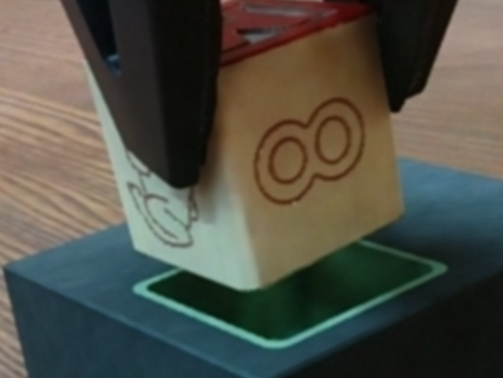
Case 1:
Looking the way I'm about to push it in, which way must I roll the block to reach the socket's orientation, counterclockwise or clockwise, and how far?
Counterclockwise, 2°.

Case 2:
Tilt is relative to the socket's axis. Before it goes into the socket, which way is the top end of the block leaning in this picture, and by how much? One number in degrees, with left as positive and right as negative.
5°

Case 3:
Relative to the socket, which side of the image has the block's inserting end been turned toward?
Right

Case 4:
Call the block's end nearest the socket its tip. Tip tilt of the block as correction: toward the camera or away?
As correction, the tip should be tilted 2° toward the camera.

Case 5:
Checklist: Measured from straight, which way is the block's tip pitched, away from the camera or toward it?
The tip is pitched 2° away from the camera.

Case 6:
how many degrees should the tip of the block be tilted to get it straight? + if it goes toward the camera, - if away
+2°

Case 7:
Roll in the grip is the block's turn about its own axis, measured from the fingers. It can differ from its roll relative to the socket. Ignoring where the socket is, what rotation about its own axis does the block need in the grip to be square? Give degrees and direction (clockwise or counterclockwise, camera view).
11° clockwise

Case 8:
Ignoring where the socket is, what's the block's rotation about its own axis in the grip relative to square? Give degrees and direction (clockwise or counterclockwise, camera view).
11° counterclockwise

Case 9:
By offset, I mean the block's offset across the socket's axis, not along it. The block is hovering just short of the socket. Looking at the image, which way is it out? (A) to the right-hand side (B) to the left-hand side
B

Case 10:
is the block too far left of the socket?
yes

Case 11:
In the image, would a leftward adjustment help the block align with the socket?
No
